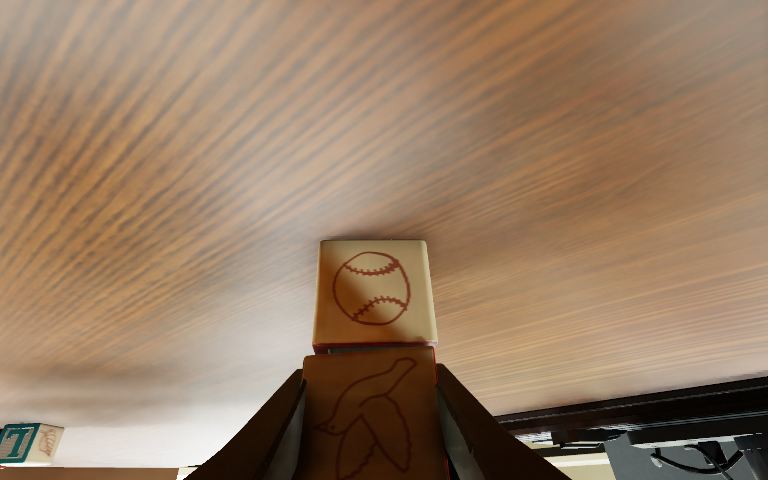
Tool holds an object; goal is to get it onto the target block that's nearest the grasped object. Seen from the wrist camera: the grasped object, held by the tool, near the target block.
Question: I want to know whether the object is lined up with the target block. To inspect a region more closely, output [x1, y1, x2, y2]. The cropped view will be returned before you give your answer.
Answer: [270, 210, 540, 480]
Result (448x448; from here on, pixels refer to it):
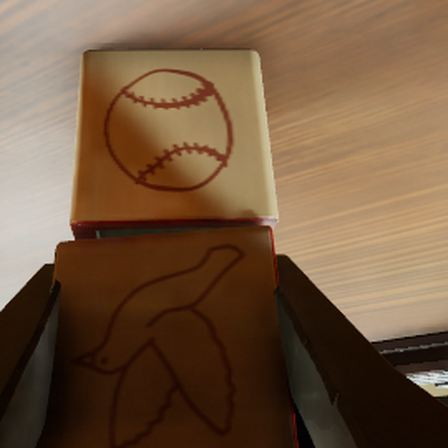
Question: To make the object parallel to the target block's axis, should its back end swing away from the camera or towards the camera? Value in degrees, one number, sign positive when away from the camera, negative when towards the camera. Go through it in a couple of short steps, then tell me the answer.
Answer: If it were straight, the object would be seen about 76° from end-on
It's seen about 69° from end-on
Its back end leans 76 - 69 = 7° towards the camera, so its leading end points away from the camera
Final answer: 7
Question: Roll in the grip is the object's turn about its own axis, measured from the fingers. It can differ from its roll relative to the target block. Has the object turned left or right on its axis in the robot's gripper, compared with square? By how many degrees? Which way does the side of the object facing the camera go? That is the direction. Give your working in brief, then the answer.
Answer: Across its leading end, its midline runs from [82, 275] to [274, 261]
Square in the fingers, that would run from [79, 270] to [273, 266]
So it's rolled about 8° left
Final answer: 8 degrees left
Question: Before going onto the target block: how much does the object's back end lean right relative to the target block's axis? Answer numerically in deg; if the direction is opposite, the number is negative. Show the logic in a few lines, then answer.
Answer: Leading end at [176, 268]
20 mm back along its center line: [178, 412]
If it were straight, that would be at [180, 414]
The difference has a component of 2.0 px left
At about 7.22 px/mm, that's 2.0 / 7.22 = 0.3 mm
Its back end leans asin(0.3 / 20) = 1° that way, so its leading end points right
Final answer: -1
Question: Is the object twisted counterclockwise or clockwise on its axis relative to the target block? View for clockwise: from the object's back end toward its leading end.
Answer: counterclockwise
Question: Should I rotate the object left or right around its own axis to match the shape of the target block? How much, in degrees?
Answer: 10 degrees right
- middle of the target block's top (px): [172, 251]
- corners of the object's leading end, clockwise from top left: [55, 237], [271, 220], [276, 293], [103, 305]
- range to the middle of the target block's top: 10.4 cm
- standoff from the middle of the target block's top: 2.6 mm
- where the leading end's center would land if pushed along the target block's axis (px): [176, 251]
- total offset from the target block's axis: 0.7 mm
